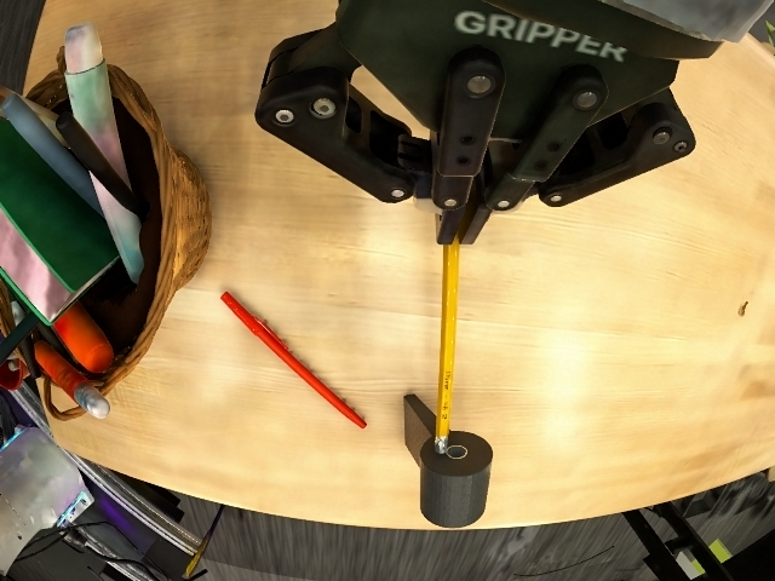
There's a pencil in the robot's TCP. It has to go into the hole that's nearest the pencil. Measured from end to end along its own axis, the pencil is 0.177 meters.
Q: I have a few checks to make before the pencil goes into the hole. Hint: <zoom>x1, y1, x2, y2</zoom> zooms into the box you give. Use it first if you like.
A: <zoom>400, 370, 530, 500</zoom>
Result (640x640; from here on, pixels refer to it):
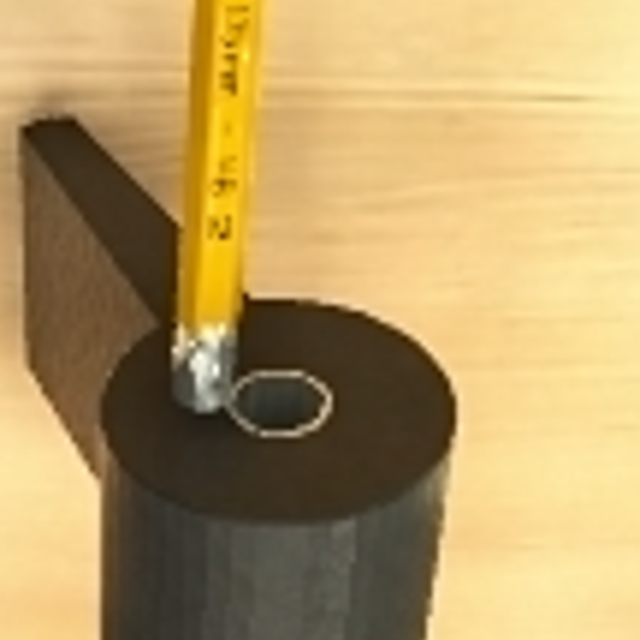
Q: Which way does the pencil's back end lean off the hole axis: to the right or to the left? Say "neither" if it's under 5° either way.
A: neither
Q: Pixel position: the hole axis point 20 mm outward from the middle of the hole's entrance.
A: (286, 276)
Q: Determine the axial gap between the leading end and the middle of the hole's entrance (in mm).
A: 2 mm
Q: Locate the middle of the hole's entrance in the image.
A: (278, 402)
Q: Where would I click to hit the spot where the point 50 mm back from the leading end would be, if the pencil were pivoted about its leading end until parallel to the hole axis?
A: (211, 46)
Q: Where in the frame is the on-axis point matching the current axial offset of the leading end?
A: (279, 391)
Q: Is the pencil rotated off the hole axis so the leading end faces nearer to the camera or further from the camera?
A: Further
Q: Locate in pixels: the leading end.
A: (202, 390)
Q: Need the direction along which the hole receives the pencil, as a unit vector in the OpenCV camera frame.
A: [0.05, 0.97, 0.25]
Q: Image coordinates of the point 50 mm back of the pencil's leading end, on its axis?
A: (225, 61)
